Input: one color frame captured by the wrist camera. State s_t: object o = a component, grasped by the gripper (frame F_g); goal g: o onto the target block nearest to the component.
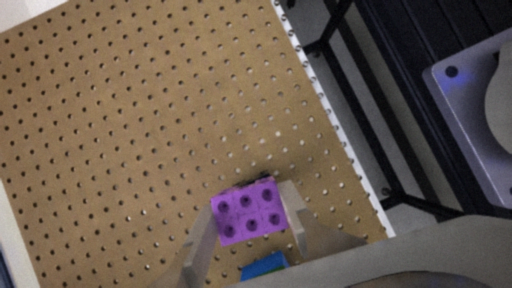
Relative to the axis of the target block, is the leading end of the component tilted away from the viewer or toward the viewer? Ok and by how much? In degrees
away, 4°
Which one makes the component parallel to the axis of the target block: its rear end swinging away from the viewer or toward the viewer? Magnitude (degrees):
away, 4°
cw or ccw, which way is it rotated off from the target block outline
cw
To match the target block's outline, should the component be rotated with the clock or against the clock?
against
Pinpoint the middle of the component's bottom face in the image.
x=251, y=201
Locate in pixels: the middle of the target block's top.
x=254, y=198
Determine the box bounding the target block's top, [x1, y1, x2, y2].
[226, 172, 283, 223]
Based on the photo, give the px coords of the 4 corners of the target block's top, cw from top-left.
x=226, y=192, x=269, y=172, x=283, y=203, x=240, y=223
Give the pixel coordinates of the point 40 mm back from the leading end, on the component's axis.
x=248, y=213
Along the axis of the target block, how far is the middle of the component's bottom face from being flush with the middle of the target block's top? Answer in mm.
Can't tell exactly at this size: probably 10 to 31 mm. A closer look would help.
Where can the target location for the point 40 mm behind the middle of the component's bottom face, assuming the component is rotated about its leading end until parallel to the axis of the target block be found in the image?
x=248, y=216
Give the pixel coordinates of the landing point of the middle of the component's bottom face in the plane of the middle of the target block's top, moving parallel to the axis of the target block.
x=252, y=197
